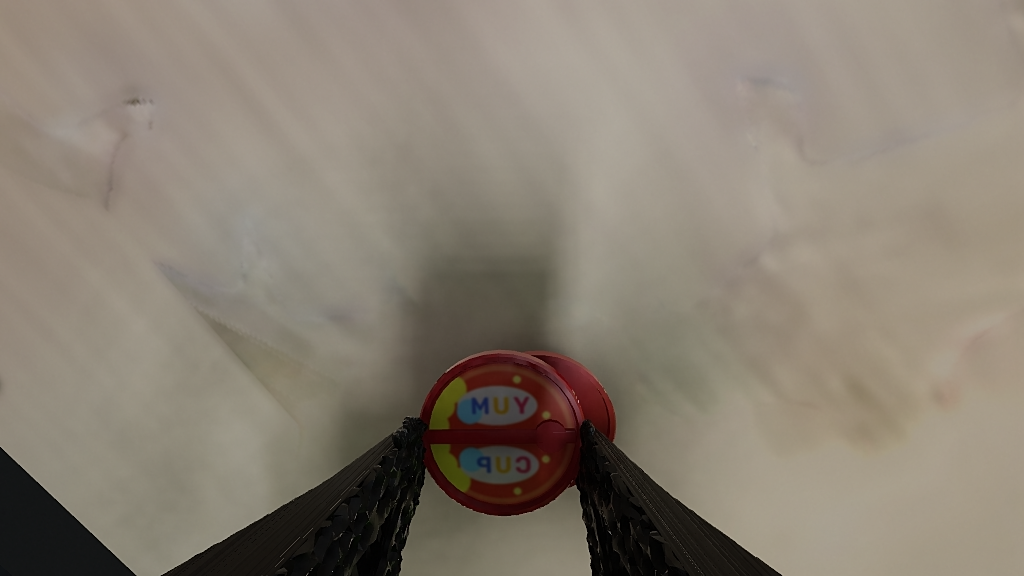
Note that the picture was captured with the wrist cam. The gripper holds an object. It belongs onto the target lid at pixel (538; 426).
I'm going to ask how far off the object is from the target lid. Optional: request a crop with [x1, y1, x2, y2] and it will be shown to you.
[320, 190, 670, 540]
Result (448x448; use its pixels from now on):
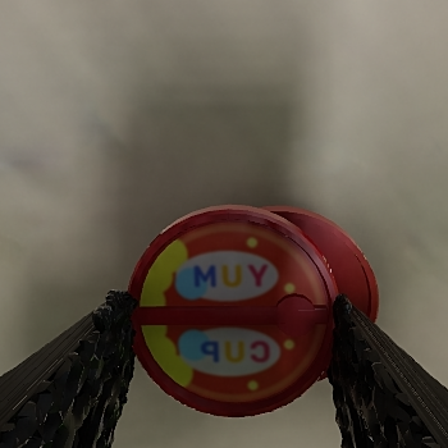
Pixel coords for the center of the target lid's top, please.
x=279, y=303
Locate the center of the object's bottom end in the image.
x=233, y=306
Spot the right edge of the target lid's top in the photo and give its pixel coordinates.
x=378, y=308
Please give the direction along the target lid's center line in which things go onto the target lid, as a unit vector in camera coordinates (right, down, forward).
[0.05, -0.16, 0.99]
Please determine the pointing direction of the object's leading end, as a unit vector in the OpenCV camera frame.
[0.04, -0.07, 1.00]
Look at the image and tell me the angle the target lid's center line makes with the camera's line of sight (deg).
34
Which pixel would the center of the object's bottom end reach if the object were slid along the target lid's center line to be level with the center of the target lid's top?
x=235, y=290
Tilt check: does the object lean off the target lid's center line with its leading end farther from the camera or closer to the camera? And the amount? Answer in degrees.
5° farther
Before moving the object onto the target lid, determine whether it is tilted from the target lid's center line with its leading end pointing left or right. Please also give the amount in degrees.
0°
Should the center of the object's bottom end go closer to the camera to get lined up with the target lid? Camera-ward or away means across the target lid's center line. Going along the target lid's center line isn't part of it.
no
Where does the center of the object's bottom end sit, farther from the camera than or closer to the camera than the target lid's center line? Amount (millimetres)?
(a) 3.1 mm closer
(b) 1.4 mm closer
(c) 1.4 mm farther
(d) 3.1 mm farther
a
